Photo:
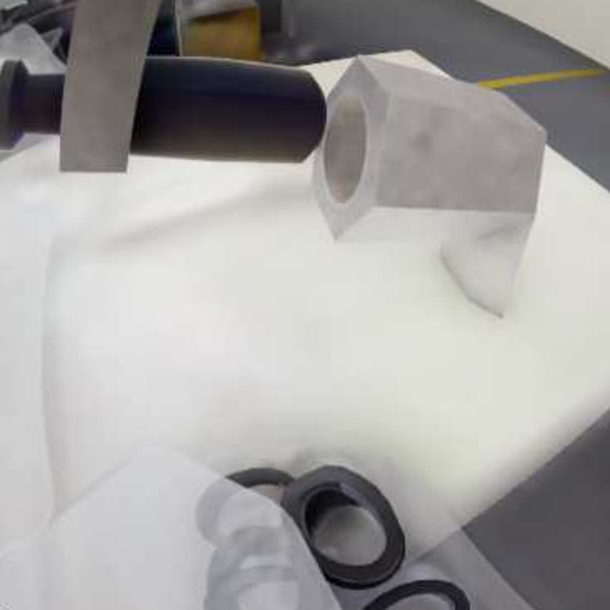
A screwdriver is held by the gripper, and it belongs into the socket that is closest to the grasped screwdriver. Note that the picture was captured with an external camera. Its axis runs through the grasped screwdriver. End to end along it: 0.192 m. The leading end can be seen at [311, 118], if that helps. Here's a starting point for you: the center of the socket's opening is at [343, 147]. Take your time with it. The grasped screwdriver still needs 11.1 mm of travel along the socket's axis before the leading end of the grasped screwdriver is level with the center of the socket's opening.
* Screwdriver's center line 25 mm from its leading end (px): [232, 112]
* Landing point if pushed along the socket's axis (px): [344, 122]
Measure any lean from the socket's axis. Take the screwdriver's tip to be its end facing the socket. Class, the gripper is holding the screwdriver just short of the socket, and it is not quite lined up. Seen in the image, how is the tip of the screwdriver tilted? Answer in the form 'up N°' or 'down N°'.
up 2°
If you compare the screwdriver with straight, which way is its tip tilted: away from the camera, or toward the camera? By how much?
Away from the camera, 6 degrees
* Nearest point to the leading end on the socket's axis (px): [309, 144]
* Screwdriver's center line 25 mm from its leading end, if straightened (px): [231, 108]
